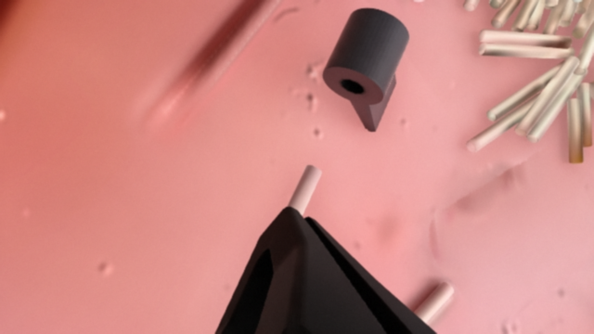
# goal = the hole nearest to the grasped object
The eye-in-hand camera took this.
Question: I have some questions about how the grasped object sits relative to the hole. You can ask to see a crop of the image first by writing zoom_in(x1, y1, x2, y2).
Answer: zoom_in(250, 20, 430, 200)
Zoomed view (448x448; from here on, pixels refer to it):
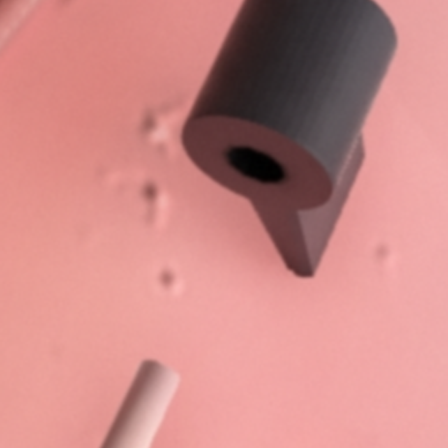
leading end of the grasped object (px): (161, 367)
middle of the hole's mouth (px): (255, 165)
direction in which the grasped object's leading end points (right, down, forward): [0.42, -0.89, 0.18]
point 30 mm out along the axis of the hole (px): (156, 381)
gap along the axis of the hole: 28.2 mm
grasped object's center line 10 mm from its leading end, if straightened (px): (126, 444)
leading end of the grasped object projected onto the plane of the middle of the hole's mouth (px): (254, 164)
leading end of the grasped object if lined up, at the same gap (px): (162, 367)
